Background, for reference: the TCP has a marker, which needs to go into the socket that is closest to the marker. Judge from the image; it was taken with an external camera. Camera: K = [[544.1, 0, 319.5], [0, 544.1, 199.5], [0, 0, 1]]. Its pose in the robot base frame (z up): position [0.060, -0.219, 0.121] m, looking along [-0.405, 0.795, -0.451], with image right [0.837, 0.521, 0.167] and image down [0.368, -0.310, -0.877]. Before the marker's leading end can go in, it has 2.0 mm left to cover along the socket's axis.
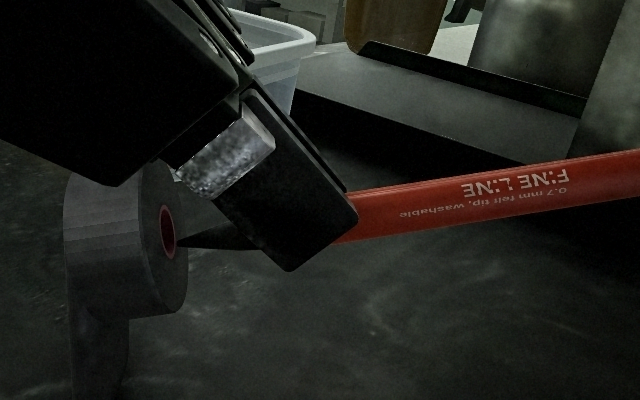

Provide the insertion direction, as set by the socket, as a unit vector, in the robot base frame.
[-0.77, -0.58, -0.28]
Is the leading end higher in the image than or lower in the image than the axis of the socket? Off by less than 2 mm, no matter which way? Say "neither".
lower
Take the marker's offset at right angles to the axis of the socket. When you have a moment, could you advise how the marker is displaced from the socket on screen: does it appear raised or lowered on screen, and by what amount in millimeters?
Lowered, 3 mm
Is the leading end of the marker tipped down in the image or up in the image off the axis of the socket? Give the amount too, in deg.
down, 1°
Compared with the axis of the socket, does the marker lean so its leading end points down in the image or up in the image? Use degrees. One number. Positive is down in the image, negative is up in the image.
+1
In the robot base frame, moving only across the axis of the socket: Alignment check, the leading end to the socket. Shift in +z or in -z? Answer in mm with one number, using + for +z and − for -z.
+2
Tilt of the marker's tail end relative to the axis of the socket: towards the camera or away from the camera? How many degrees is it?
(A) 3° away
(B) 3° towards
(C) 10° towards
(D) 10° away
A
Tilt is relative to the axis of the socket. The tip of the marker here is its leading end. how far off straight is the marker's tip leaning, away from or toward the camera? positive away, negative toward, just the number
-3°
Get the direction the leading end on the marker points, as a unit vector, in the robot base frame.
[-0.74, -0.62, -0.27]
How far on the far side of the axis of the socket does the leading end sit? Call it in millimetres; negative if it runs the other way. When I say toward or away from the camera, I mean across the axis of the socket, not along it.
-1
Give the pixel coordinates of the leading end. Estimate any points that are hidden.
(176,244)
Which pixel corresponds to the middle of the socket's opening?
(167,231)
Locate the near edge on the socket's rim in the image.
(161,232)
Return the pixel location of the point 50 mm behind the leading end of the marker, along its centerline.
(380,212)
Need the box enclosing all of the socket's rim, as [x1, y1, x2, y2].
[160, 209, 174, 254]
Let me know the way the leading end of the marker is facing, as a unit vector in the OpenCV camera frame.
[-0.99, 0.15, -0.07]
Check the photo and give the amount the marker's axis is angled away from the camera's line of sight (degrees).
79°
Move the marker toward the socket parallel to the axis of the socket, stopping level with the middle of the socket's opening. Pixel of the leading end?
(168,245)
